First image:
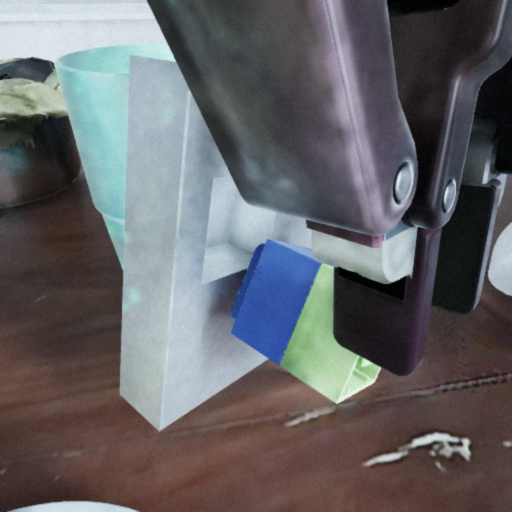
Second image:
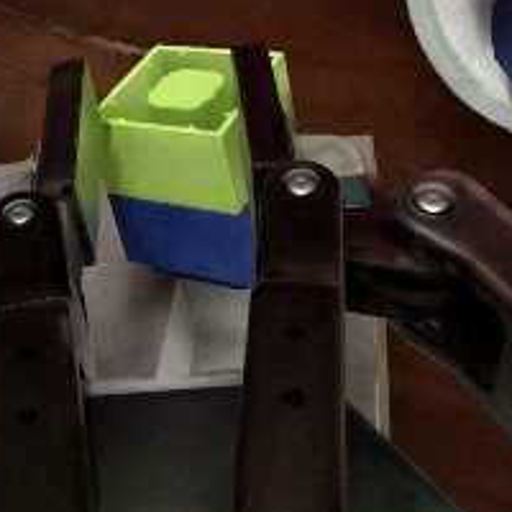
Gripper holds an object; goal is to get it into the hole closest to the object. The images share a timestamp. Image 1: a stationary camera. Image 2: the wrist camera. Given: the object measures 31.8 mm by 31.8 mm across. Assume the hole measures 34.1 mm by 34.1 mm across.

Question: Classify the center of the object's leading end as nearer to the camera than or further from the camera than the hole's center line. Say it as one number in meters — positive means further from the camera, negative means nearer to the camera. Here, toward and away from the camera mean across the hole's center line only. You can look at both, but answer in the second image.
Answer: 0.0192
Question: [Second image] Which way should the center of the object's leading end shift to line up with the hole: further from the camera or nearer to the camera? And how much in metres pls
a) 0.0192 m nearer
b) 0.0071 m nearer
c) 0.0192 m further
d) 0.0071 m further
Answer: a
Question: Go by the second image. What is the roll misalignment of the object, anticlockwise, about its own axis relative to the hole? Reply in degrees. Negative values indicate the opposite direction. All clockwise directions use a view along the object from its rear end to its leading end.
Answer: -18
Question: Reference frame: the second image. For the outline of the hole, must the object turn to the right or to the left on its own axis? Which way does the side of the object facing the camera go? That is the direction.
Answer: Right
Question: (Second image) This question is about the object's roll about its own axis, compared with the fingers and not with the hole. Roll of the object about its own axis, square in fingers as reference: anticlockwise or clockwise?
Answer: Clockwise
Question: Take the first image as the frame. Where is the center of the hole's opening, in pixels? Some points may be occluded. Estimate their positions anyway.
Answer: (244,225)
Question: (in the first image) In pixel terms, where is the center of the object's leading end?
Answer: (264,282)
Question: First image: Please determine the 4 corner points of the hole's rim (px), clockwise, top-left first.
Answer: (213,177), (283,170), (267,260), (200,285)
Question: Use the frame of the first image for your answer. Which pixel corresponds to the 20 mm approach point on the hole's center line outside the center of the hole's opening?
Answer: (293,246)
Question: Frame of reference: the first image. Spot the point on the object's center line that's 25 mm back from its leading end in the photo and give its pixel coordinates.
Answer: (326,315)
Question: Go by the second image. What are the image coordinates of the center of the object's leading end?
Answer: (222,243)
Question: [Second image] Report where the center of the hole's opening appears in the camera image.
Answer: (241,330)
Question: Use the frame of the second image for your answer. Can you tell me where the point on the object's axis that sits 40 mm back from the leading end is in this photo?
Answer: (188,97)
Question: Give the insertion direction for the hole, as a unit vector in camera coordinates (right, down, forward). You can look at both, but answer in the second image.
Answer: [0.24, 0.85, 0.47]
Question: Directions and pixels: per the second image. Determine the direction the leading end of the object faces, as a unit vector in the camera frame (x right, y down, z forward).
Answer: [0.23, 0.86, 0.46]
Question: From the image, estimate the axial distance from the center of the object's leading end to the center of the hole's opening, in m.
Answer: 0.0086 m
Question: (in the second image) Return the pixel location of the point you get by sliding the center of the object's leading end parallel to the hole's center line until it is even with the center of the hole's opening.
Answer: (229,271)
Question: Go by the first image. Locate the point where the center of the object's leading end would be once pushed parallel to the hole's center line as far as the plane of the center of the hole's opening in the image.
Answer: (245,272)
